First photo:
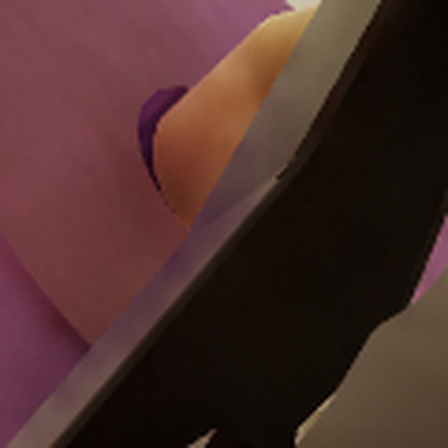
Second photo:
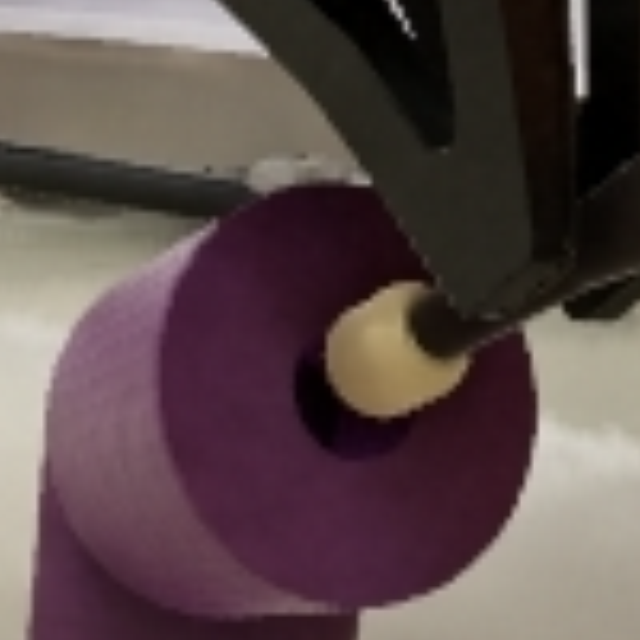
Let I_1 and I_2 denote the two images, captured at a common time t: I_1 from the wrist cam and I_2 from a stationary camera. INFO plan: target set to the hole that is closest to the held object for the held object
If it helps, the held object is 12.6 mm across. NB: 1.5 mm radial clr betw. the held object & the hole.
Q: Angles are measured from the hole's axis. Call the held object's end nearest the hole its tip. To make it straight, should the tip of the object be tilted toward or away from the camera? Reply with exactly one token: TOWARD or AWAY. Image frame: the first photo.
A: TOWARD
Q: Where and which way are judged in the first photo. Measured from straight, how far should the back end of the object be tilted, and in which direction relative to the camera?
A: 6°, away from the camera
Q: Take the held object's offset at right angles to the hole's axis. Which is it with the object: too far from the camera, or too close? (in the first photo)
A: Too close to the camera, 3.2 mm.
